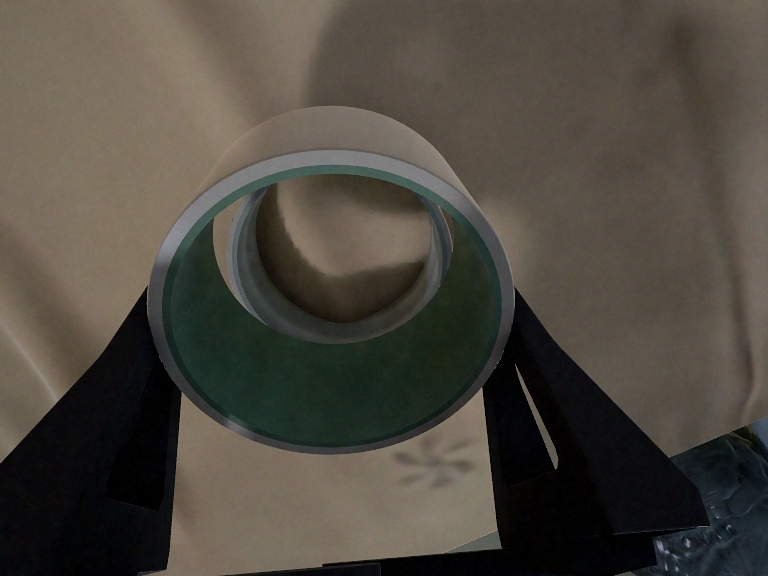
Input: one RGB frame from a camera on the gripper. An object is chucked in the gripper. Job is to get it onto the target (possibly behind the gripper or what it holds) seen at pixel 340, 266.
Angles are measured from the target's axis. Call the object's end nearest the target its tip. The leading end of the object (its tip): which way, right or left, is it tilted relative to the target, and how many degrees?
Left, 4.8°
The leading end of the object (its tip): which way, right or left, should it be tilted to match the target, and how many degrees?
Right, 4.8°
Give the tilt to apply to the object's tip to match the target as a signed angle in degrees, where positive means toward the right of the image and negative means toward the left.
+4.8°
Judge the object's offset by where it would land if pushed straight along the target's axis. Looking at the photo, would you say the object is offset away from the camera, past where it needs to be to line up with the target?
No
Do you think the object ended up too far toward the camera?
Yes
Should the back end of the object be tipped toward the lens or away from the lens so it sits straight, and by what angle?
Toward the lens, 6.9°
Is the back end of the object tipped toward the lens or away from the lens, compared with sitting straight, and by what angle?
Away from the lens, 6.9°
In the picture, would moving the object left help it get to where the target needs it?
No
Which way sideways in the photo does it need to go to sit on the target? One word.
right
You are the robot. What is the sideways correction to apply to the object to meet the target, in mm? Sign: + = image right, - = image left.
+2.4 mm
